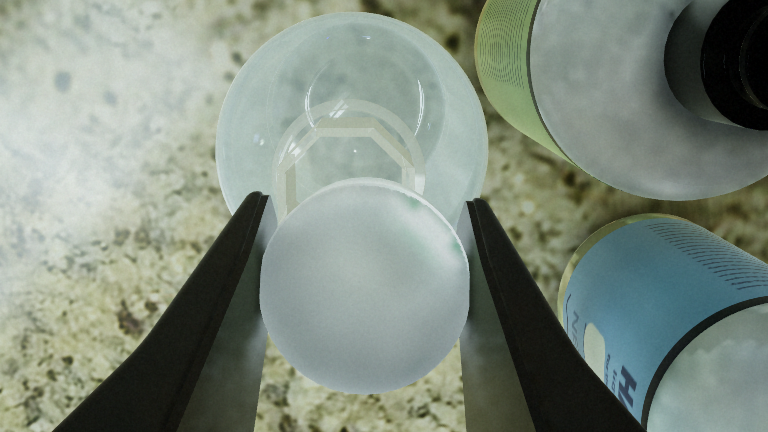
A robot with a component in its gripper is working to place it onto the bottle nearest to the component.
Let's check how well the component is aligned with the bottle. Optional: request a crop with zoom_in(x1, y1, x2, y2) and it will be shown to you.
zoom_in(160, 20, 530, 390)
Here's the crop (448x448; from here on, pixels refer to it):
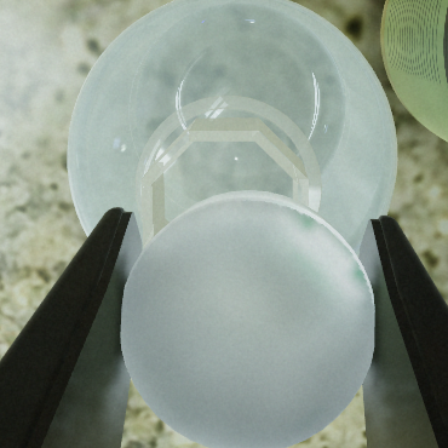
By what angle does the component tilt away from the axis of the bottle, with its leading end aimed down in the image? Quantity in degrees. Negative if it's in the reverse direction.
9
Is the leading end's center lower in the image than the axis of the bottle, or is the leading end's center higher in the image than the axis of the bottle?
Lower
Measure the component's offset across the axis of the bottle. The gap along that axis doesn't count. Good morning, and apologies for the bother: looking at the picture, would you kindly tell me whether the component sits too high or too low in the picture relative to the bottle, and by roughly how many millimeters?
Too low, by 10.4 mm
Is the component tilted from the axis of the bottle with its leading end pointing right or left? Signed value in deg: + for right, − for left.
0
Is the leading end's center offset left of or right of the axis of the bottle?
Right
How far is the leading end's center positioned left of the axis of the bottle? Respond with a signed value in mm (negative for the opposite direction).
-3.2
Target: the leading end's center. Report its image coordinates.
(249, 303)
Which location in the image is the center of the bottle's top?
(225, 213)
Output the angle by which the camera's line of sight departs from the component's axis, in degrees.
8°
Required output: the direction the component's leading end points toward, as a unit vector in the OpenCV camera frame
[-0.02, -0.07, 1.00]
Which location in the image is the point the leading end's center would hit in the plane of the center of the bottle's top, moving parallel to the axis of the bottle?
(249, 289)
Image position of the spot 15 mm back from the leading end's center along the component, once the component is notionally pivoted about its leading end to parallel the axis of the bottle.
(248, 343)
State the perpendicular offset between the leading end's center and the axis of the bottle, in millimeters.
10.9 mm
